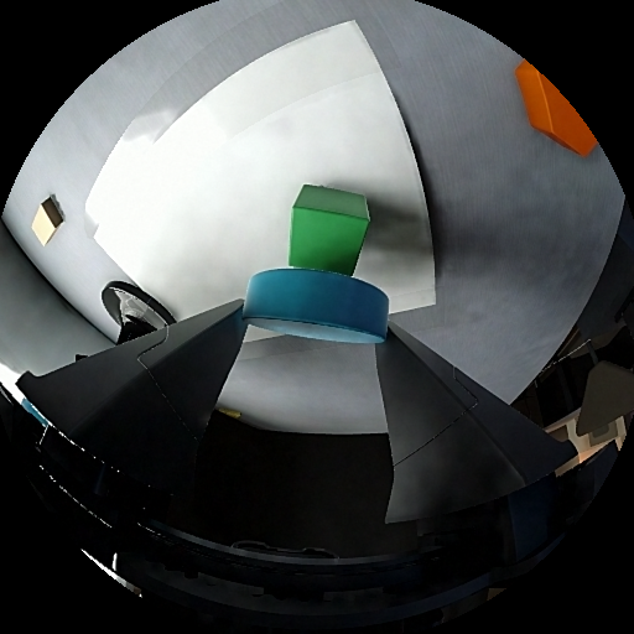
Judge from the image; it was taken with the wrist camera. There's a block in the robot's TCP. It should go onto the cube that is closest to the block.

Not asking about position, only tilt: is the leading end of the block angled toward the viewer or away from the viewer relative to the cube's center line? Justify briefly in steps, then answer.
If it were straight, the block would be seen about 46° from end-on
It's seen about 75° from end-on
Its back end leans 75 - 46 = 29° away from the viewer, so its leading end points toward the viewer
Answer: toward

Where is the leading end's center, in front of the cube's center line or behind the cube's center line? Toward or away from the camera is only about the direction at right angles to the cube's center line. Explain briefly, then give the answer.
Leading end at (318, 294), cube at (325, 245)
Gap along the axis ≈ 12.1 mm
Pushed straight on, it lands at (321, 273)
Its miss has a component of 28.7 px away from the viewer
Scale that way ≈ 2.05 px/mm
Offset = 28.7 / 2.05 = 14.0 mm
Answer: behind
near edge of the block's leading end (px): (321, 269)
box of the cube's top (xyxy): [287, 206, 371, 278]
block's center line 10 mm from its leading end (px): (314, 321)
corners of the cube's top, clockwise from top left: (291, 206), (371, 220), (353, 278), (287, 267)
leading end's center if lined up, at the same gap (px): (322, 265)
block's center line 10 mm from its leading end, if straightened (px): (315, 315)
